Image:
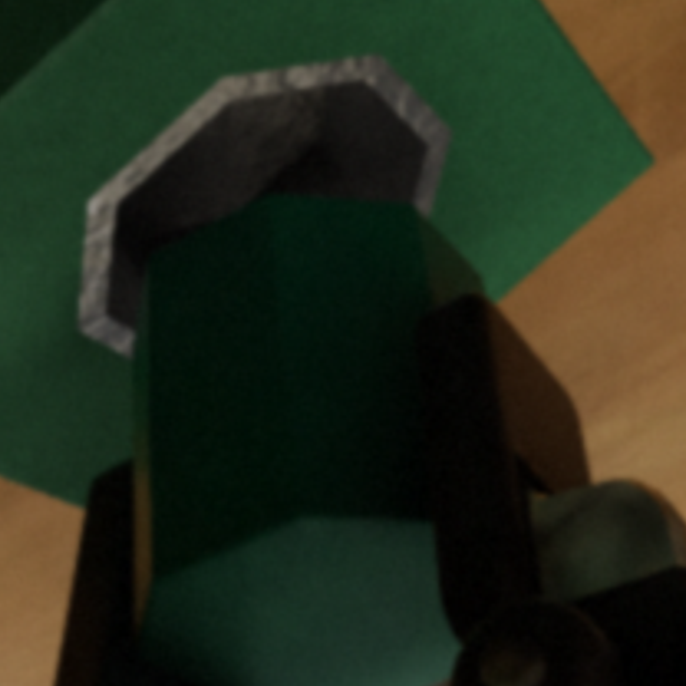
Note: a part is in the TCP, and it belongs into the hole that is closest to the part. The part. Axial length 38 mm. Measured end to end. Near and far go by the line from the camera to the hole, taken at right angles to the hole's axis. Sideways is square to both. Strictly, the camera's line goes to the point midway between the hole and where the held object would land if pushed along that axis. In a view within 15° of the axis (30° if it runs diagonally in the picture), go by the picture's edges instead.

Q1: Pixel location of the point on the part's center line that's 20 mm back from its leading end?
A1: [322, 461]
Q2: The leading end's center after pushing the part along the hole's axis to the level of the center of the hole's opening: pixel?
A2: [271, 256]
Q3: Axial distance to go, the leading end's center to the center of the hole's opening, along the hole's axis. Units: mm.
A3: 9.0 mm
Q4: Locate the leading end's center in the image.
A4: [305, 308]
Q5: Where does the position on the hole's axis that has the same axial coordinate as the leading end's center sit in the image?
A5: [306, 279]
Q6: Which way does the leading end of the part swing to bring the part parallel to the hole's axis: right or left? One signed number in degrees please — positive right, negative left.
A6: -21
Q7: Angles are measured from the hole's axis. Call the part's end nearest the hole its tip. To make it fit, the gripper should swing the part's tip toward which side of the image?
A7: Left
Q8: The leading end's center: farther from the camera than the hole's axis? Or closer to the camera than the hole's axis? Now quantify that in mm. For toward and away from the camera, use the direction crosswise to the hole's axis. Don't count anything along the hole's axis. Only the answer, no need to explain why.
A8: 4.4 mm farther
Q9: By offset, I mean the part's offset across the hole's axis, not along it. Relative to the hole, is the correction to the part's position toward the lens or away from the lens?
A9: Toward the lens
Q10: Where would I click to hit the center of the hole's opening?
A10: [271, 227]
